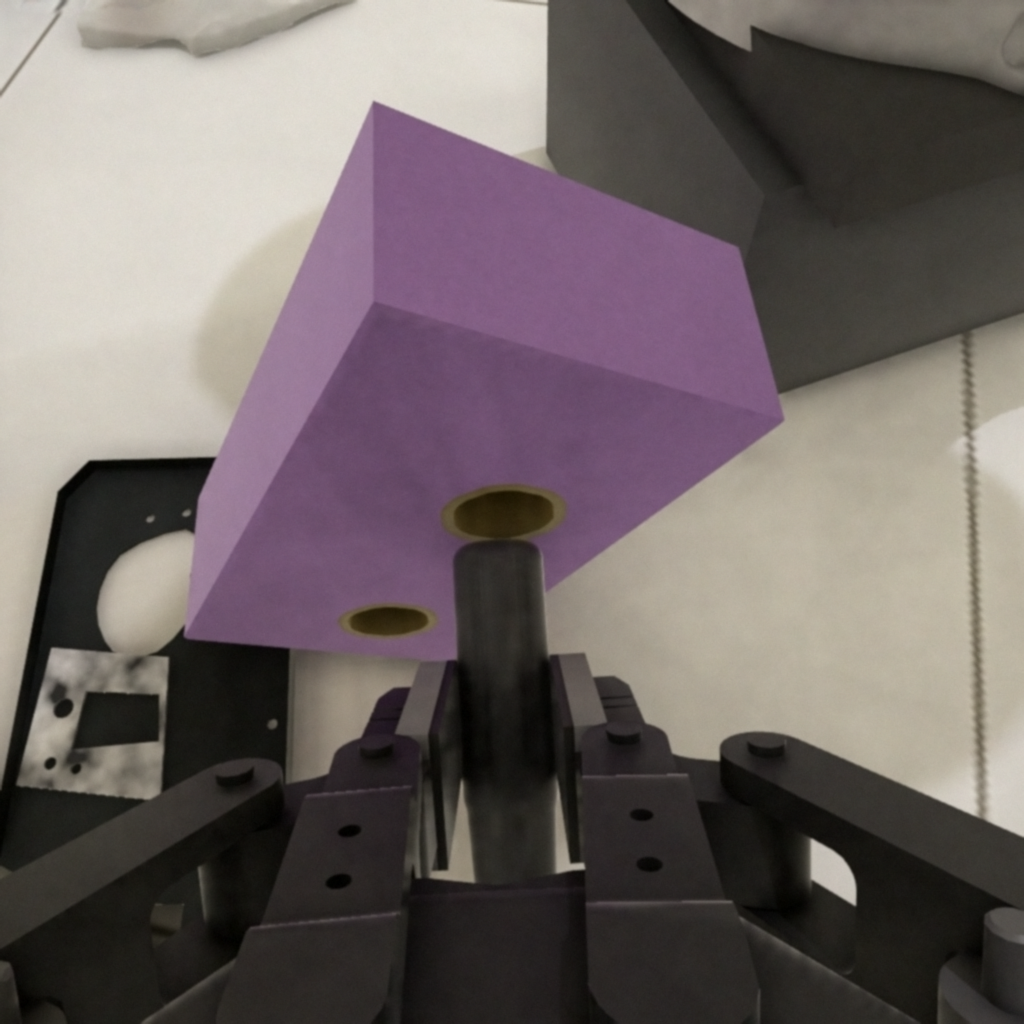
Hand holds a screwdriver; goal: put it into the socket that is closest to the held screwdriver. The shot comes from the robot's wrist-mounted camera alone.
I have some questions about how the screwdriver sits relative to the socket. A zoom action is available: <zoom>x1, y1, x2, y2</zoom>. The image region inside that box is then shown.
<zoom>140, 340, 670, 870</zoom>
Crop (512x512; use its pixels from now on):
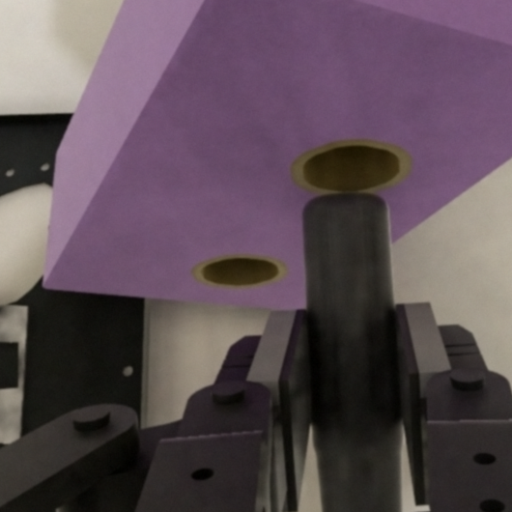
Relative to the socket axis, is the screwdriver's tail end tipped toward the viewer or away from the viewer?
Away
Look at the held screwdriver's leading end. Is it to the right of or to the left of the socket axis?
Left
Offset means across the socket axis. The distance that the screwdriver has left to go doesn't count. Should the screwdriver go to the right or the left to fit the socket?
It should go to the right.
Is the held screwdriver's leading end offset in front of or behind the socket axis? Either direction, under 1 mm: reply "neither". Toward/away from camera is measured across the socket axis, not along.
neither
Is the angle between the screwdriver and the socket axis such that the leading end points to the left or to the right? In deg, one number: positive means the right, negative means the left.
1.2
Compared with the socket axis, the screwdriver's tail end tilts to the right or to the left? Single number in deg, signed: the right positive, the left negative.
-1.2
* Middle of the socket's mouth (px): (351,169)
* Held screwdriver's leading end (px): (344,195)
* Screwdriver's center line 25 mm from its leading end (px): (351,319)
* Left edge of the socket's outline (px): (301,173)
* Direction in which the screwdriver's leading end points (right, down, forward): [-0.06, -0.99, 0.15]
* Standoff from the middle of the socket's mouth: 5.6 mm
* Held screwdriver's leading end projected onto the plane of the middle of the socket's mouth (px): (342,170)
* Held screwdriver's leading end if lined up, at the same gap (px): (353,194)
